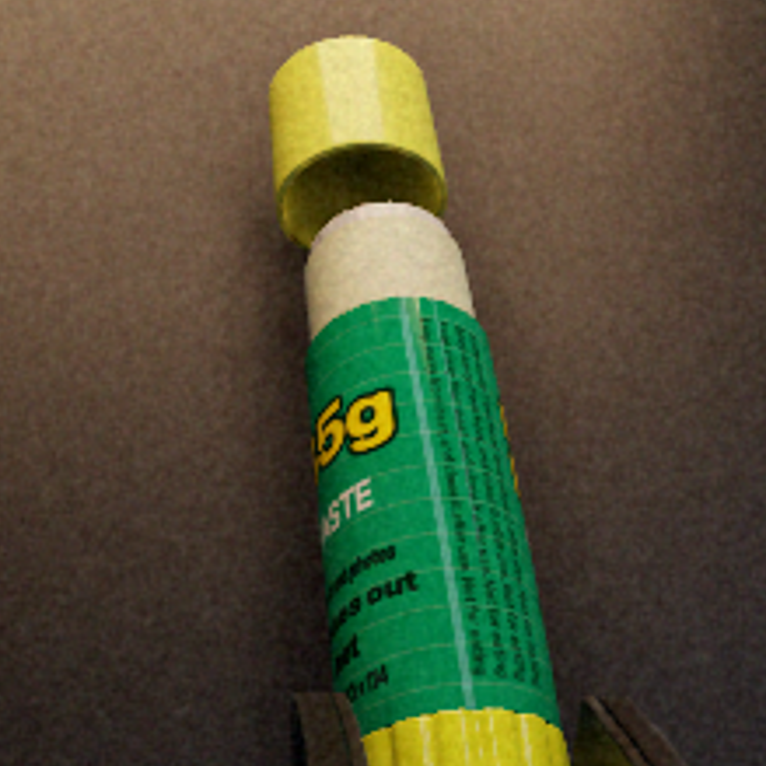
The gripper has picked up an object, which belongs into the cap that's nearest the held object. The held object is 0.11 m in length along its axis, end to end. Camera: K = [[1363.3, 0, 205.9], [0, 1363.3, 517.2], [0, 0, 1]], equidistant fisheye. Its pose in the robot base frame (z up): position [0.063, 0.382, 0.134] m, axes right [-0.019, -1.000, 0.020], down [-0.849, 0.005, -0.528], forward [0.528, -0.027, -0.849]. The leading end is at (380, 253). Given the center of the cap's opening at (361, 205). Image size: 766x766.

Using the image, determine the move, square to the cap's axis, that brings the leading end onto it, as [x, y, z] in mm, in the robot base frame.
[0.0, 2.5, 1.7]

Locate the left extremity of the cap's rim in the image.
(282, 216)

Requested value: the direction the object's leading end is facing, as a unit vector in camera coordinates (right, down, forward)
[-0.03, -0.82, 0.58]

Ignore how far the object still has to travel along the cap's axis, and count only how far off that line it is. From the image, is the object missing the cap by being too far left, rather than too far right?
No

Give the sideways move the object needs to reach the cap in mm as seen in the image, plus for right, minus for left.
-2.1 mm

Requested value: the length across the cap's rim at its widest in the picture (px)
159

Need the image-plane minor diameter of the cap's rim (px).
109

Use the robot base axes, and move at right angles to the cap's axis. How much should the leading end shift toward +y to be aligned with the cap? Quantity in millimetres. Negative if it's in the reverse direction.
+2.5

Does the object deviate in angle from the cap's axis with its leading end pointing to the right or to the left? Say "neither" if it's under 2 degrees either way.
neither

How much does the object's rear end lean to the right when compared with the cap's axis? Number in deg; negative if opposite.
+1

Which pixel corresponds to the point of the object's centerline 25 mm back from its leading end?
(397, 362)

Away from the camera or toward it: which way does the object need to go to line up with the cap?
toward

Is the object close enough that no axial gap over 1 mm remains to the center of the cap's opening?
no

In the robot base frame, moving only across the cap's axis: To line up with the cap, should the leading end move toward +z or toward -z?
+z

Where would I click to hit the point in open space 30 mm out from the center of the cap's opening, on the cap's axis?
(378, 338)

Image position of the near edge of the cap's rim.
(353, 148)

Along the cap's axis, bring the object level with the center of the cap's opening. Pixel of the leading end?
(375, 213)
